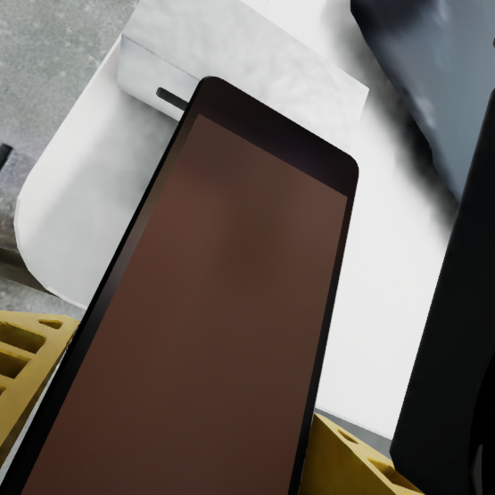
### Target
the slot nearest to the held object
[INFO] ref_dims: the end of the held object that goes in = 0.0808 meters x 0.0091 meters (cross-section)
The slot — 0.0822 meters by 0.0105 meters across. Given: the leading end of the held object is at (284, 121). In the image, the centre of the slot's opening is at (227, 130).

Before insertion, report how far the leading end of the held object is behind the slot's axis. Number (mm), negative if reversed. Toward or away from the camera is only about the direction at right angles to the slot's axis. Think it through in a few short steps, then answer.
Leading end at (284, 121), slot at (227, 130)
Gap along the axis ≈ 1.4 mm
Pushed straight in, it lands at (285, 119)
Its miss has a component of 31.6 px toward the viewer
Scale that way ≈ 1.06 px/mm
Offset = 31.6 / 1.06 = 29.8 mm
Answer: -29.8
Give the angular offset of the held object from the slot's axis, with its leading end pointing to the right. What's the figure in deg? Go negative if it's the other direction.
-2
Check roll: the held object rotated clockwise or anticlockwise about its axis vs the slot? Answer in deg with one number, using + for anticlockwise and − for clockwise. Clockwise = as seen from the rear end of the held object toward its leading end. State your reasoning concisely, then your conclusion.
Across its leading end, its midline runs from (210, 77) to (350, 161)
Matched to the slot, that would run from (211, 76) to (348, 162)
So it's rolled about 2° anticlockwise
Answer: 2
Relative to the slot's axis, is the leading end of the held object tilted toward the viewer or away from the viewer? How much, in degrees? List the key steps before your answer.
If it were straight, the held object would be seen about 58° from end-on
It's seen about 49° from end-on
Its rear end leans 58 - 49 = 9° toward the viewer, so its leading end points away from the viewer
Answer: 9° away
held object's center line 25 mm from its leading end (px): (269, 168)
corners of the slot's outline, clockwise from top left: (158, 85), (295, 163), (285, 167), (155, 94)
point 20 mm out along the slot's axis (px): (213, 162)
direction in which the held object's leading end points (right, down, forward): [0.33, -0.86, 0.39]
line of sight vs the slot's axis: 63°
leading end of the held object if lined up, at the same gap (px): (226, 132)
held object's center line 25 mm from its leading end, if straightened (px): (265, 171)
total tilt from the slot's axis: 10°
